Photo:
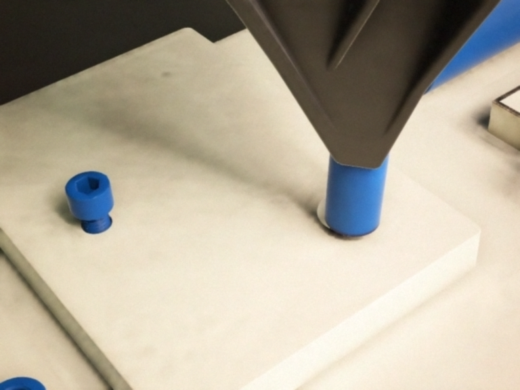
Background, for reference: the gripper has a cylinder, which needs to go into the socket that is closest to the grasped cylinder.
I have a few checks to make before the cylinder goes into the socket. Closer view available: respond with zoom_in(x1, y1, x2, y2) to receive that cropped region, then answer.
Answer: zoom_in(280, 160, 420, 300)
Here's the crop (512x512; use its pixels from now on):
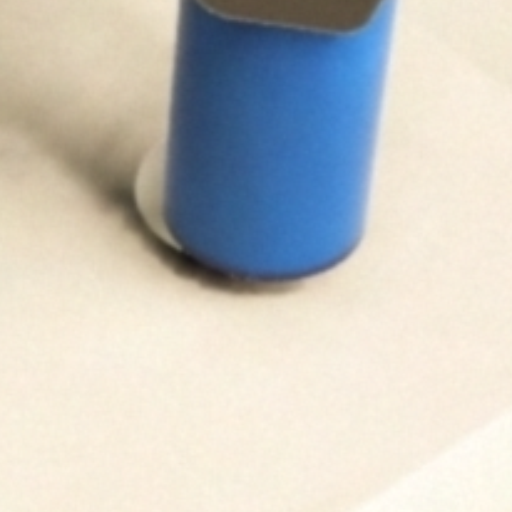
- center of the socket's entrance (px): (245, 188)
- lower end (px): (263, 215)
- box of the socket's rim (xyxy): [136, 117, 353, 263]
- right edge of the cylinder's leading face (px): (366, 223)
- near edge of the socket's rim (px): (243, 263)
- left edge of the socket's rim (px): (135, 186)
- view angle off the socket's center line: 48°
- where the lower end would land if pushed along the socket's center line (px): (262, 238)
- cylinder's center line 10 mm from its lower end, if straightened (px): (265, 119)
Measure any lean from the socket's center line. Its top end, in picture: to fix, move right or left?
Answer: left
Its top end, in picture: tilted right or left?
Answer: right
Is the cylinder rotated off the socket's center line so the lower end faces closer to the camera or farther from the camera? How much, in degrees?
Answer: 0°
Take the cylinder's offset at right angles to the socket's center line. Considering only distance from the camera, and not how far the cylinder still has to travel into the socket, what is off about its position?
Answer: It is too close to the camera
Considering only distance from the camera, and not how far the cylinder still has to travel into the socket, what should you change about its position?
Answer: Move it farther from the camera
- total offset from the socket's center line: 6 mm
